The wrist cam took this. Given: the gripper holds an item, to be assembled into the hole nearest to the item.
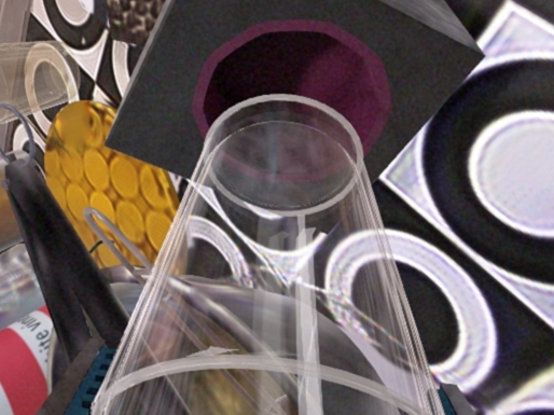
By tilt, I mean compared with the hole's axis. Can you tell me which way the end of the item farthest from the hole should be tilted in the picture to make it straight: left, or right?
Right
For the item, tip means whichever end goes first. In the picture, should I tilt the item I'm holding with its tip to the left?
Yes
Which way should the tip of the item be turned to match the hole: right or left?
Left
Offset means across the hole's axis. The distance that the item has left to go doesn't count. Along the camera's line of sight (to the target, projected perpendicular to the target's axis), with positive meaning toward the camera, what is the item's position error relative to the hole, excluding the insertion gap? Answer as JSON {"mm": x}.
{"mm": -10}
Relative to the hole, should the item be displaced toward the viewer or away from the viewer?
Toward the viewer
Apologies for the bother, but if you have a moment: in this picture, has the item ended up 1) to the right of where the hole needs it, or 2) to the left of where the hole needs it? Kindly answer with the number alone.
2
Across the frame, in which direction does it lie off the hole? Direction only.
left
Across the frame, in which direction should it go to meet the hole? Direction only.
right
